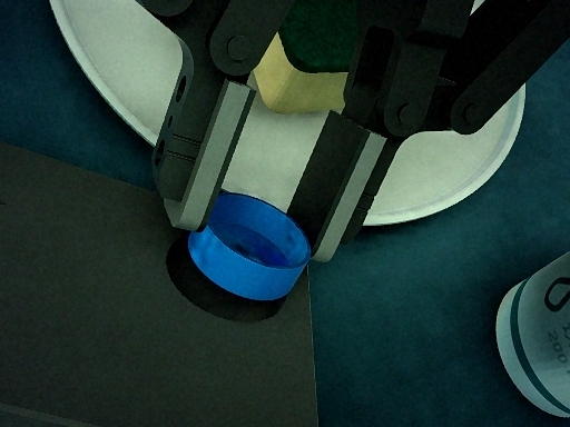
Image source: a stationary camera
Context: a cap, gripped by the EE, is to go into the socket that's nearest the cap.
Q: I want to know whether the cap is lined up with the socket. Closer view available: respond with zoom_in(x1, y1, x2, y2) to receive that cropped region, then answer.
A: zoom_in(90, 200, 310, 420)
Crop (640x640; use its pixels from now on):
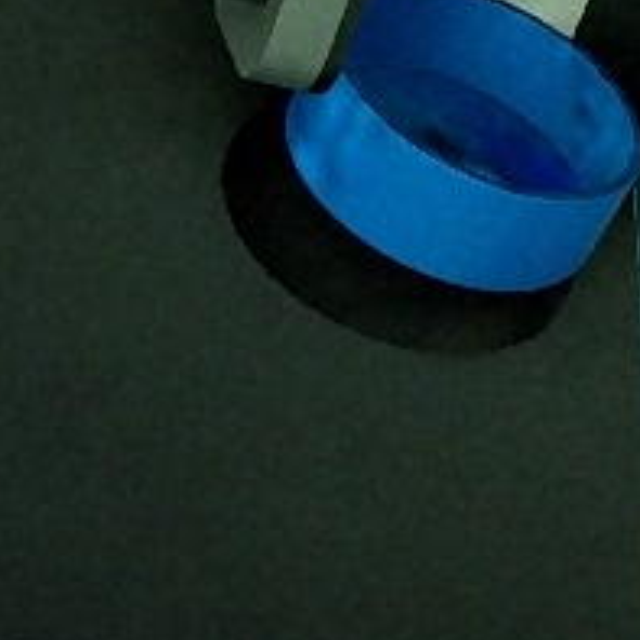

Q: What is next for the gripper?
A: Tilt the cap's rear end 2° to the left and 3° nearer to the camera, pivoting on its leading end. Move the cap 1.6 mm to the left and 4.3 mm nearer to the camera. Then slide it straight in.

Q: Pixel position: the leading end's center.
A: (442, 172)

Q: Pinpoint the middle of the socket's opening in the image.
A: (403, 213)

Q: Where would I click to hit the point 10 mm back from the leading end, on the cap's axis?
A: (488, 88)

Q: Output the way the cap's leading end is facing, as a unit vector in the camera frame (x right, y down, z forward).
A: [-0.43, 0.77, 0.47]

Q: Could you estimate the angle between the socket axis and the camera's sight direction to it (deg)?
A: 51°

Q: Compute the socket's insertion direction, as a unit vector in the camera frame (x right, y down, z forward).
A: [-0.39, 0.76, 0.52]

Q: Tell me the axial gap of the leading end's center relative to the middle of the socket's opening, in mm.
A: 2.7 mm

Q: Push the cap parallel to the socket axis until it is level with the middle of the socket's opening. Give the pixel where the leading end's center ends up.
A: (432, 194)
